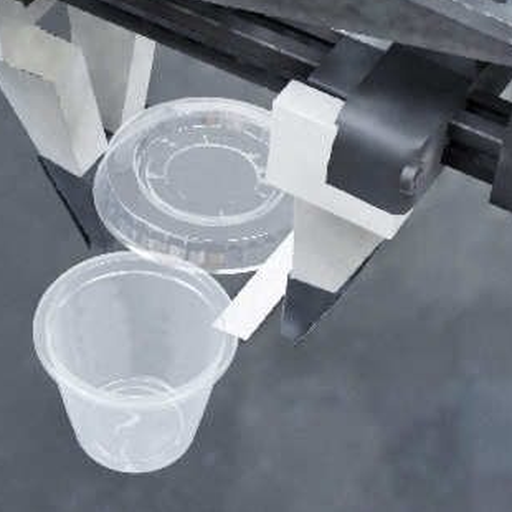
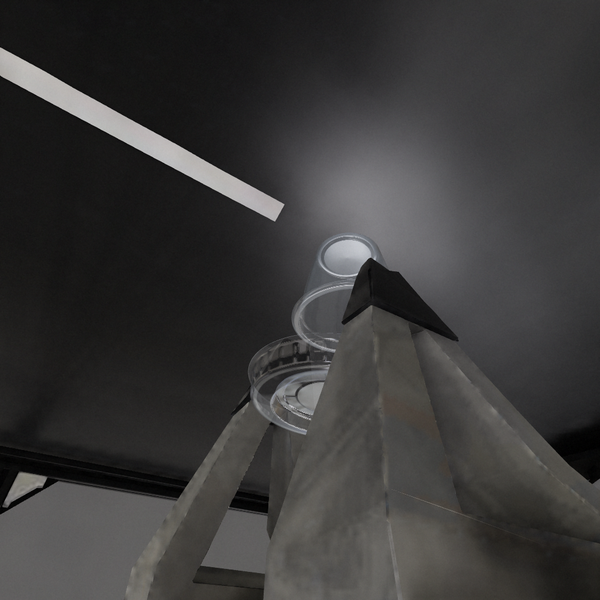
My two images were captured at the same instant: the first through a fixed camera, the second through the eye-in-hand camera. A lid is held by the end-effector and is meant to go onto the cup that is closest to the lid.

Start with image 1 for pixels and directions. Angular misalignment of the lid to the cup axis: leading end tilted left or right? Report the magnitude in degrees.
Left, 1.8°
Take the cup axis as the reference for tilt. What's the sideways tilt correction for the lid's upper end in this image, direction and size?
Left, 1.8°
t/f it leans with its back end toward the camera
false
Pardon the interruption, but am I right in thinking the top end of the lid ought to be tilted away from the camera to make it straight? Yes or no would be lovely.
No
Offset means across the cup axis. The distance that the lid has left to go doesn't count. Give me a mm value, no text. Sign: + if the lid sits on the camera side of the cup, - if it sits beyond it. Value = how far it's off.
-8.4
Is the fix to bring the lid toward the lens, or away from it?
Toward the lens, 8.4 mm.
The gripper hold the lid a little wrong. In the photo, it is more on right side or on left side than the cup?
Right side
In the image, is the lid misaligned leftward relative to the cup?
No
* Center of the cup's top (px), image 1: (135, 324)
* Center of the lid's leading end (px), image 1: (210, 192)
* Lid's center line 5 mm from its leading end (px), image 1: (211, 173)
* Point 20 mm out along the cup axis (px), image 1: (136, 260)
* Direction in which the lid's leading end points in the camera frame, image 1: [-0.03, 0.71, 0.70]
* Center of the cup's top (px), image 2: (350, 323)
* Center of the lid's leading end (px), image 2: (331, 383)
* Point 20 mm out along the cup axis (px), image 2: (353, 372)
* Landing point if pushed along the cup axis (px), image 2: (330, 296)
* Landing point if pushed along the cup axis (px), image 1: (205, 296)
